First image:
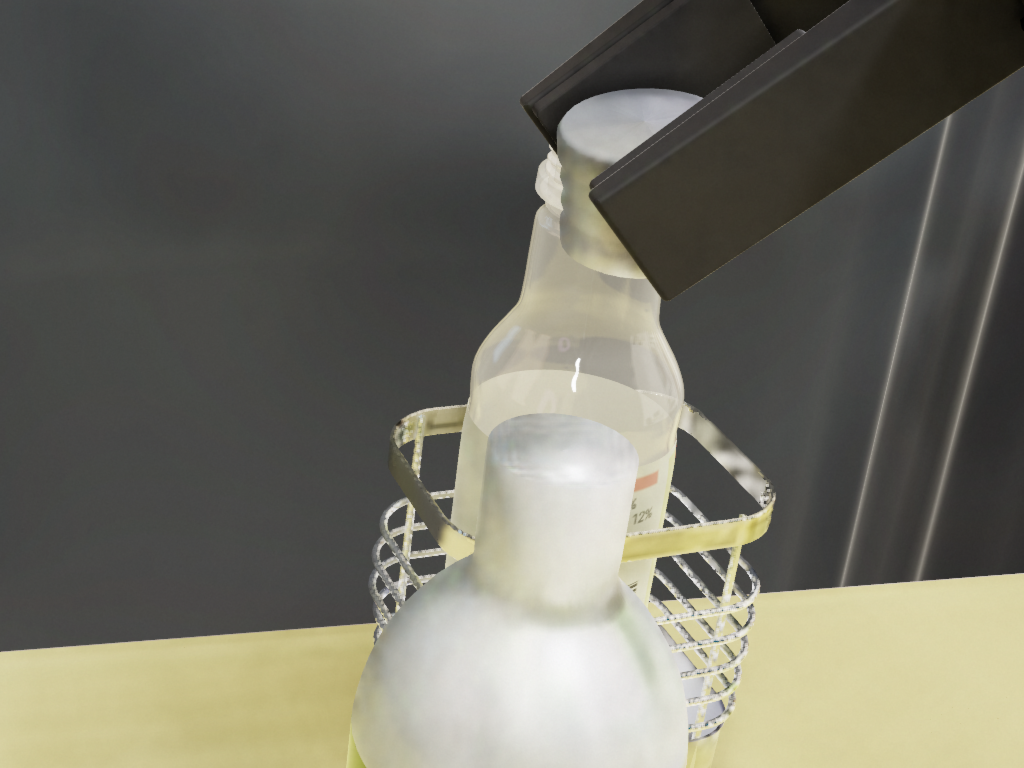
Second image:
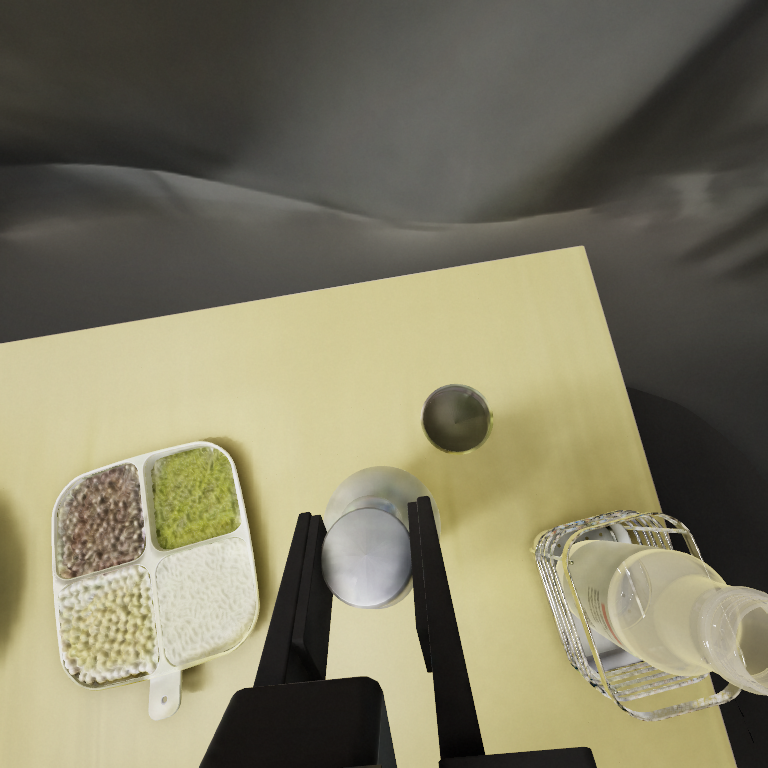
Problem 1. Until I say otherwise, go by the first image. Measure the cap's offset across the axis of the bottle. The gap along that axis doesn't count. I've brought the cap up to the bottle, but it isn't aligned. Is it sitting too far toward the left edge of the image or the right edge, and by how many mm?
The right edge, 8 mm
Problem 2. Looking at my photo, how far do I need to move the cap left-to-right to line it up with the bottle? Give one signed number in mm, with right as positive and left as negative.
-8 mm
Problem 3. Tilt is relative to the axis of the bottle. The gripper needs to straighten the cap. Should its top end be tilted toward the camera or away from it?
away
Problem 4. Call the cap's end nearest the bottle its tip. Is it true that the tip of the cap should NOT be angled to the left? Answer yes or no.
no
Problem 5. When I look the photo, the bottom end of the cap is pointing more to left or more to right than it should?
right
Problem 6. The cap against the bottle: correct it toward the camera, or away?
toward the camera
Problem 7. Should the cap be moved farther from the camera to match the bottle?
No
